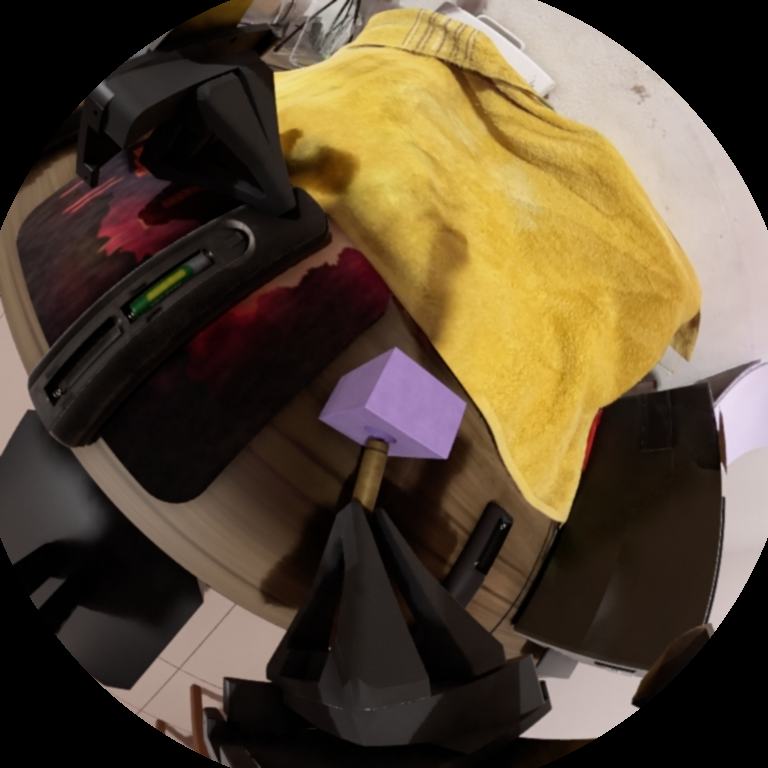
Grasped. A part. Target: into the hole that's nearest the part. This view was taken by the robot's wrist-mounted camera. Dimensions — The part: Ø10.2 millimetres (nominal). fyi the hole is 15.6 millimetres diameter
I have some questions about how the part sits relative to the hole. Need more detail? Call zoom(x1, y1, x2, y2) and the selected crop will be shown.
zoom(280, 400, 420, 540)
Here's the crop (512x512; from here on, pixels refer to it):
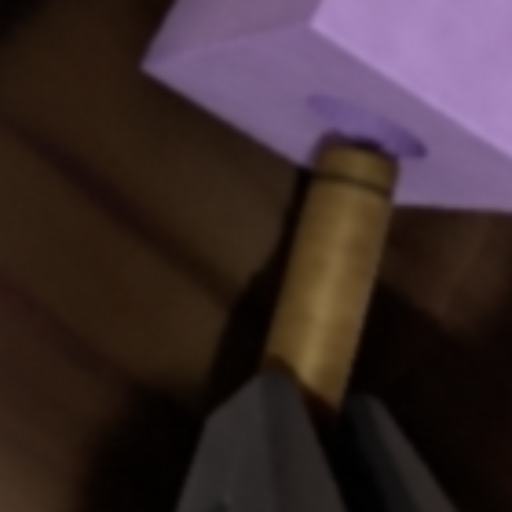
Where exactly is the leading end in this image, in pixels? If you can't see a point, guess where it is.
[363, 147]
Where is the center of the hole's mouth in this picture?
[366, 127]
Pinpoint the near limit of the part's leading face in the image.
[367, 139]
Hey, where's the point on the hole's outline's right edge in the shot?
[426, 155]
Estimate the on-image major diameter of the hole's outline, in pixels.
132
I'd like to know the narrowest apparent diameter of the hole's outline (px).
33
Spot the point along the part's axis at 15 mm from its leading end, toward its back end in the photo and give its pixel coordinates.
[332, 265]
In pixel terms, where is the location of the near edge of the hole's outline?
[373, 111]
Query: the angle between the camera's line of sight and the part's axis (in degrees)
76.9
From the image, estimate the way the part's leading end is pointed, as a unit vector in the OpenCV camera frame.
[0.24, -0.88, 0.41]
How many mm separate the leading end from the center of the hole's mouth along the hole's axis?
1.3 mm
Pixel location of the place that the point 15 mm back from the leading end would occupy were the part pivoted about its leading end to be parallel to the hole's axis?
[311, 257]
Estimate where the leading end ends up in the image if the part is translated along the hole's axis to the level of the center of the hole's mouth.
[367, 138]
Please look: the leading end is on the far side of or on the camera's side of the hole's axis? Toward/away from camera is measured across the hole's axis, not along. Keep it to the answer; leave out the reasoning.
Far side
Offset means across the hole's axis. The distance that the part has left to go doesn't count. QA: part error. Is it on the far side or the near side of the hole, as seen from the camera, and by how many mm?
Far side, 4.9 mm
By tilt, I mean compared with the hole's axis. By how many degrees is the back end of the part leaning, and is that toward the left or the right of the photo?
10.3°, toward the right.
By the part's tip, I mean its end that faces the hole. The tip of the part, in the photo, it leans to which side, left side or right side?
left
